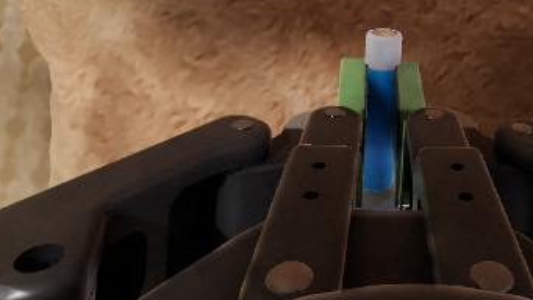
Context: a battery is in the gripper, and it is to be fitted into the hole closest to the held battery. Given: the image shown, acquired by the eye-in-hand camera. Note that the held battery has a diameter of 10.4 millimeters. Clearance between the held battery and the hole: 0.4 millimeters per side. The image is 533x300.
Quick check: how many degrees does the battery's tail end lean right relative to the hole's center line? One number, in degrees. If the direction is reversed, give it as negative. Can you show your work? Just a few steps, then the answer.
Leading end at (375, 186)
30 mm back along its center line: (381, 82)
If it were straight, that would be at (383, 82)
The difference has a component of 1.9 px left
At about 3.45 px/mm, that's 1.9 / 3.45 = 0.6 mm
Its tail end leans asin(0.6 / 30) = 1° that way, so its leading end points right
Final answer: -1
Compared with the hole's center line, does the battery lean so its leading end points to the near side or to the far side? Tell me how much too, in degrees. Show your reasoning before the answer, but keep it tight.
If it were straight, the battery would be seen about 62° from end-on
It's seen about 62° from end-on
Its tail end leans 62 - 62 = 0°
Final answer: 0°
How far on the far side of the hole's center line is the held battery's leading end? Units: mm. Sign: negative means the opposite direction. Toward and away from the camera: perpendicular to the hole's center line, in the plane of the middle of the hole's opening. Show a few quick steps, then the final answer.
Leading end at (375, 186), hole at (374, 195)
Gap along the axis ≈ 1.0 mm
Pushed straight in, it lands at (375, 189)
Its miss has a component of 6.0 px to the far side
Scale that way ≈ 1.94 px/mm
Offset = 6.0 / 1.94 = 3.1 mm
Final answer: 3.1
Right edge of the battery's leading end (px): (392, 186)
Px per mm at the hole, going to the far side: 2.0
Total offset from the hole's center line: 3.1 mm
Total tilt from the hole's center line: 1°
